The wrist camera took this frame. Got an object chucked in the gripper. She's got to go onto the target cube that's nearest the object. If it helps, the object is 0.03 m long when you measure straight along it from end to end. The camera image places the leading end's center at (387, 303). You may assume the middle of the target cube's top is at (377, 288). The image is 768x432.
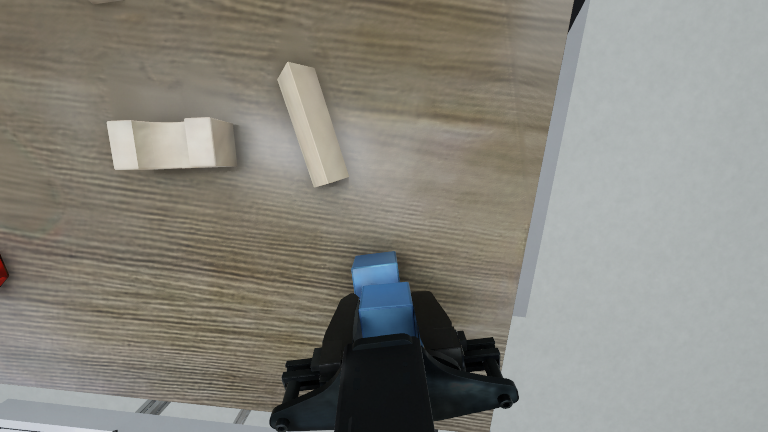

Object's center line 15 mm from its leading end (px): (388, 316)
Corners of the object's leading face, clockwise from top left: (361, 285), (408, 280), (412, 321), (367, 326)
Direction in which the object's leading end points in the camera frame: [0.00, -0.22, 0.98]
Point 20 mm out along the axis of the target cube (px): (376, 301)
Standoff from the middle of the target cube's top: 3.1 mm
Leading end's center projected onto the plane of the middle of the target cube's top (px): (387, 301)

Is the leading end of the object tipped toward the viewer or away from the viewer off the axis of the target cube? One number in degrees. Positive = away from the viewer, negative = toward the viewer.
-4

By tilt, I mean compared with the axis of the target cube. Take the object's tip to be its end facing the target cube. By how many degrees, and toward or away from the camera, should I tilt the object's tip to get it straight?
4 degrees, away from the camera.

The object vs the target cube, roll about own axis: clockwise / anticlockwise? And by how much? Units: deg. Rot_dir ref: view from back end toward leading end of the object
1 deg clockwise

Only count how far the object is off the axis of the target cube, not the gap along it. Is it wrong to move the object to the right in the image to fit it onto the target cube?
Yes

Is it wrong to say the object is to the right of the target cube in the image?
No

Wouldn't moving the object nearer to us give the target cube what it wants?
Yes

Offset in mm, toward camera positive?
-9.0 mm

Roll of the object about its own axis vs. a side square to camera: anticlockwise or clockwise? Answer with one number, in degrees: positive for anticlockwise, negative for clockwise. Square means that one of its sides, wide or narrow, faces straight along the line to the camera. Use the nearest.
5
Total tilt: 4 deg
